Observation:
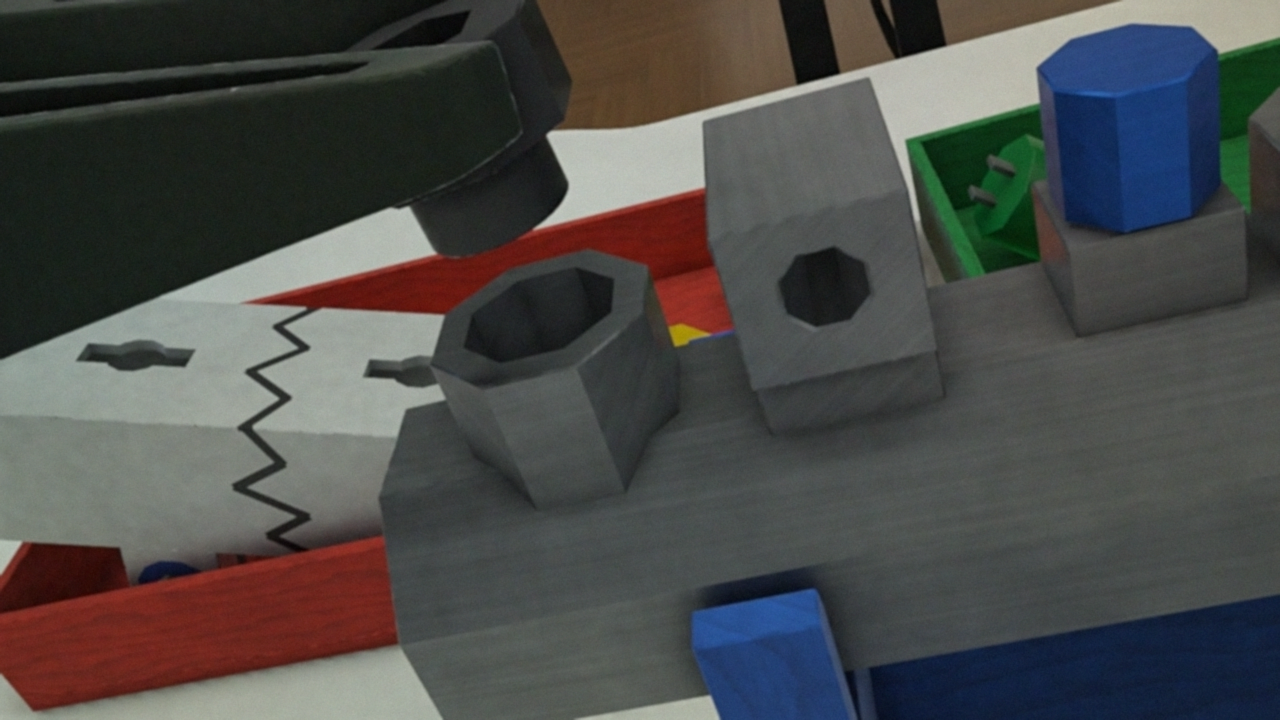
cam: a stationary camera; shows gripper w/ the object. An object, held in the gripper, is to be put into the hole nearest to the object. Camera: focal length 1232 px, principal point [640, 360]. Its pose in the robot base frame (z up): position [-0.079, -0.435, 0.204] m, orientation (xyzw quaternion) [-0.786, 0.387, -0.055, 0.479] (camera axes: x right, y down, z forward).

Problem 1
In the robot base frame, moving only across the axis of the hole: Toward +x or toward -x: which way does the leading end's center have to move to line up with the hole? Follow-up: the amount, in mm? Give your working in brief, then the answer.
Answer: Move to the right ≈ 0.0 mm, along [0.88, -0.48, 0.00]
Move away from the viewer ≈ 0.5 mm, along [0.48, 0.88, 0.00]
x: 0.0 × 0.88 + 0.5 × 0.48 = 0.2 mm
So: +x, 0.2 mm
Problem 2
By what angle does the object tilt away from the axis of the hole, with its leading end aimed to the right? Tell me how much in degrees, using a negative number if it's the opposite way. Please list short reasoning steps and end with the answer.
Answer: Leading end at [500, 215]
20 mm back along its center line: [416, 51]
If it were straight, that would be at [433, 46]
The difference has a component of 17.4 px to the left
At about 9.81 px/mm, that's 17.4 / 9.81 = 1.8 mm
Its back end leans asin(1.8 / 20) = 5° that way, so its leading end points to the right
So: 5
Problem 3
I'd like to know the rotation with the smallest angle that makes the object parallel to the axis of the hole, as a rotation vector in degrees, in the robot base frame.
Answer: [4, 4, 0]
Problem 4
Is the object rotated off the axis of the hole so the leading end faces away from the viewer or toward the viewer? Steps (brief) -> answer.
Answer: Leading end at [500, 215]
20 mm back along its center line: [416, 51]
If it were straight, that would be at [433, 46]
The difference has a component of 1.9 px away from the viewer
At about 2.78 px/mm, that's 1.9 / 2.78 = 0.7 mm
Its back end leans asin(0.7 / 20) = 2° that way, so its leading end points toward the viewer
So: Toward
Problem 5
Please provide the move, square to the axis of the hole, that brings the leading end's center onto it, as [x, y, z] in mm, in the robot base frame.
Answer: [0.2, 0.5, 0.0]
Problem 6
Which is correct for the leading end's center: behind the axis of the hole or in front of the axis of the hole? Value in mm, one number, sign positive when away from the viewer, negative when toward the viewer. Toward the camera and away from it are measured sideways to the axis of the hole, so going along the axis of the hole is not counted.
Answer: -0.5
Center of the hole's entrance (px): [539, 313]
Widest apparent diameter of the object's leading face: 152 px
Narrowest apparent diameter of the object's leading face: 57 px
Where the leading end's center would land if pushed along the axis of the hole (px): [540, 314]
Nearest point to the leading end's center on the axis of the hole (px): [499, 213]
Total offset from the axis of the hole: 0.5 mm
